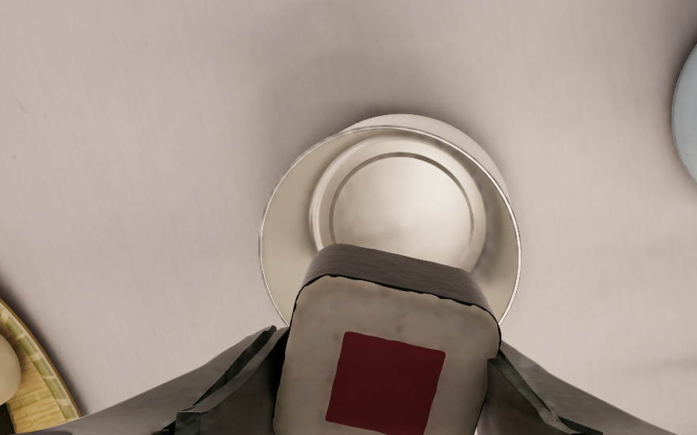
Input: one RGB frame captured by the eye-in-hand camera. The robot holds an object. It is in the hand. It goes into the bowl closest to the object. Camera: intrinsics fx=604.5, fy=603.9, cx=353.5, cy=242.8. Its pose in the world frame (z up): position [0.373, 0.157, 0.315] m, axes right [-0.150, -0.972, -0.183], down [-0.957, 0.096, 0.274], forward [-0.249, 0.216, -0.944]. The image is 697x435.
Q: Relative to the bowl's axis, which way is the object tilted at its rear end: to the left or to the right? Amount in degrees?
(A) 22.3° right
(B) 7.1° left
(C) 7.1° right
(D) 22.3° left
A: C
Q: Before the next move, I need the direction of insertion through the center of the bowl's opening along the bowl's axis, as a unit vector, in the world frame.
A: [0.00, 0.00, -1.00]
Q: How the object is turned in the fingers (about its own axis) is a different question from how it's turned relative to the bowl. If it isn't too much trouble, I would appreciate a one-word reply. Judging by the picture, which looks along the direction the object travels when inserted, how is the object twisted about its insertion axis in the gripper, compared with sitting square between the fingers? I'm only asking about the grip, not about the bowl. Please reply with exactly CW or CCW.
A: CW
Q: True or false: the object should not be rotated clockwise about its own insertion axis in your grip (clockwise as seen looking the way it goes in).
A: True
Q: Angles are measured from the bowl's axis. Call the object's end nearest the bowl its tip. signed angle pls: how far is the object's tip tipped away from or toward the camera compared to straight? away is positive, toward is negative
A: +3.7°
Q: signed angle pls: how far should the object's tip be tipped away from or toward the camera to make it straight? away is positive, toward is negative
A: -3.7°
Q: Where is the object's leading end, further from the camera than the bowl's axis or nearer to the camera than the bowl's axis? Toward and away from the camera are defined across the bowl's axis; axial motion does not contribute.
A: Nearer
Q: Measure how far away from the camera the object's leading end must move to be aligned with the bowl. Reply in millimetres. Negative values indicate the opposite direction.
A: 20.8
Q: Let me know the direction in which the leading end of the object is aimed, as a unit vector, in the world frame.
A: [0.00, 0.14, -0.99]
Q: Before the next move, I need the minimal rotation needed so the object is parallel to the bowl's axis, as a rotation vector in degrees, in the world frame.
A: [-8, 0, 0]
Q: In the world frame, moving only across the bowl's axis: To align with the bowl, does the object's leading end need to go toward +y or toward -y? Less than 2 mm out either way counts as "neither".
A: +y
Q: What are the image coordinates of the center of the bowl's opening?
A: x=384, y=259
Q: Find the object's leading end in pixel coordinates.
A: x=382, y=335
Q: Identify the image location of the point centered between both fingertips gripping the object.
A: x=382, y=305
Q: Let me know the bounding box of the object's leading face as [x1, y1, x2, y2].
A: [282, 234, 490, 427]
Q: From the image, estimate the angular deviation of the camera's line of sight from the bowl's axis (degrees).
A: 19.2°
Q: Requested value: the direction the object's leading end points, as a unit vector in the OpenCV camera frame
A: [0.05, -0.26, 0.96]
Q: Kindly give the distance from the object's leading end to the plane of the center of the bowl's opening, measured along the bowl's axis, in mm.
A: 112.5 mm
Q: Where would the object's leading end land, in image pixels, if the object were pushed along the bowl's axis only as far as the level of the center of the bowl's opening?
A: x=419, y=223
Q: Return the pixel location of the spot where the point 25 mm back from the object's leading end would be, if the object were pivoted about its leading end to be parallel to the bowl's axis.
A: x=366, y=386
